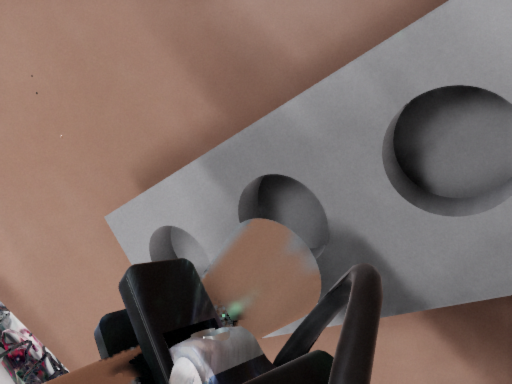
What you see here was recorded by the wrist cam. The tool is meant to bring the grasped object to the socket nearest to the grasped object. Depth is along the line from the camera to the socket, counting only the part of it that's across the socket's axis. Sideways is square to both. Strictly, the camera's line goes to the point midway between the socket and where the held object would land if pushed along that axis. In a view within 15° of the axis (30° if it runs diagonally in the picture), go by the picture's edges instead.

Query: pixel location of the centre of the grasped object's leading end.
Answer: (270, 270)
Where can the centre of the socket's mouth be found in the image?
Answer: (280, 222)
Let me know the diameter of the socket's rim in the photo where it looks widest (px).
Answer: 101 px
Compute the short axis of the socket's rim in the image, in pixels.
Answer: 81 px
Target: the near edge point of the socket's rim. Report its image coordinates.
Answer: (311, 191)
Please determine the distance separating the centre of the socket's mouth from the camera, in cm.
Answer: 18.0 cm
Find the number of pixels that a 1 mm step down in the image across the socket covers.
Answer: 2.2
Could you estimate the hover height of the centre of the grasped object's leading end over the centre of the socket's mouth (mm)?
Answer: 27.7 mm
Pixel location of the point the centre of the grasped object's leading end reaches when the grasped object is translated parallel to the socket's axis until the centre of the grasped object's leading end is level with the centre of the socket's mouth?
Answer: (298, 239)
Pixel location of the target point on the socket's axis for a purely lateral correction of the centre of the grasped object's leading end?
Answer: (249, 249)
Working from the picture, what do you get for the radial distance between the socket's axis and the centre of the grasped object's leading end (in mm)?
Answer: 11.4 mm
